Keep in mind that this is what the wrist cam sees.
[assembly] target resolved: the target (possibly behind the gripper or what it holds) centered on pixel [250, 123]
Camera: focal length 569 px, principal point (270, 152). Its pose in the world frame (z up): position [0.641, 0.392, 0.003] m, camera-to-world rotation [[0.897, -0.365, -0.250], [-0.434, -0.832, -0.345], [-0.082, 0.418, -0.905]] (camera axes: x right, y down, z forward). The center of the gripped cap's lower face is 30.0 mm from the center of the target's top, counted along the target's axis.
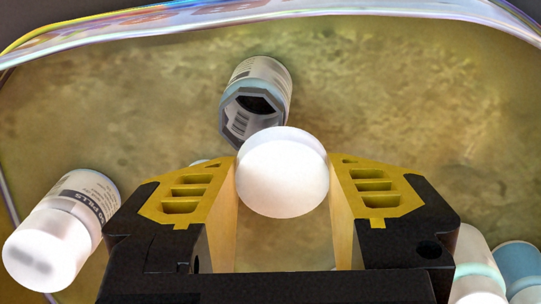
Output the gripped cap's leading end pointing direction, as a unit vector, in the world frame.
[0.00, 0.16, -0.99]

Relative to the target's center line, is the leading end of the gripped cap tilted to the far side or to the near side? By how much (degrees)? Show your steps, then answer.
Leading end at (282, 165)
10 mm back along its center line: (282, 181)
If it were straight, that would be at (280, 177)
The difference has a component of 3.3 px to the far side
At about 2.57 px/mm, that's 3.3 / 2.57 = 1.3 mm
Its rear end leans asin(1.3 / 10) = 7° that way, so its leading end points to the near side
=> 7° to the near side

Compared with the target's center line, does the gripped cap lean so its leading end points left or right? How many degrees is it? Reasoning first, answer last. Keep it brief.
Leading end at (282, 165)
10 mm back along its center line: (282, 181)
If it were straight, that would be at (280, 177)
The difference has a component of 2.9 px right
At about 2.91 px/mm, that's 2.9 / 2.91 = 1.0 mm
Its rear end leans asin(1.0 / 10) = 6° that way, so its leading end points left
=> 6° left

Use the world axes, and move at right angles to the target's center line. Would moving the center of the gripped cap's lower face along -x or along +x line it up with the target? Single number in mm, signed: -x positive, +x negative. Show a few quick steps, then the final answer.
Move right ≈ -15.4 mm, along [0.79, -0.61, 0.00]
Move to the far side ≈ -0.6 mm, along [-0.61, -0.79, 0.00]
x: -15.4 × 0.79 + -0.6 × -0.61 = -11.8 mm
=> 11.8

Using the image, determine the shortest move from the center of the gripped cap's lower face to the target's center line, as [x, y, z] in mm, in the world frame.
[-11.8, 9.9, 0.0]

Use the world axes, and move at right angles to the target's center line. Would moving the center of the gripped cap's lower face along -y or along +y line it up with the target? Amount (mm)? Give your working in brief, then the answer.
Move right ≈ -15.4 mm, along [0.79, -0.61, 0.00]
Move to the far side ≈ -0.6 mm, along [-0.61, -0.79, 0.00]
y: -15.4 × -0.61 + -0.6 × -0.79 = 9.9 mm
=> 9.9 mm +y

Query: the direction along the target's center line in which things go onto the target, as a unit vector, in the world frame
[0.00, 0.00, -1.00]
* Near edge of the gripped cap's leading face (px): (292, 126)
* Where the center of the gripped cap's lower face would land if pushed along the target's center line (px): (286, 132)
